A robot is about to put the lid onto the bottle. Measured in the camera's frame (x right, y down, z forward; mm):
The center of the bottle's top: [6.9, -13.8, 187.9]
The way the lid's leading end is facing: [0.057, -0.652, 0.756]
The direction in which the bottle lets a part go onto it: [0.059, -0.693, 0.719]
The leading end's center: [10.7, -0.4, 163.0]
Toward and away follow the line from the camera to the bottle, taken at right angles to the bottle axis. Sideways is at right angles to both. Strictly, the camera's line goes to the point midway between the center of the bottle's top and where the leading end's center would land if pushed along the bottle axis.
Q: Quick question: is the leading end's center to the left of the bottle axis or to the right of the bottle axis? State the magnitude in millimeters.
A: right, 5.5 mm
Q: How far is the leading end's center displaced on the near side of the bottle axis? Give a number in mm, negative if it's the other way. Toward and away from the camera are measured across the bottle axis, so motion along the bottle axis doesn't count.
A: 7.5
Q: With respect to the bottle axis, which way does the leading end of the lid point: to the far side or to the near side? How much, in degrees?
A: far side, 3 degrees
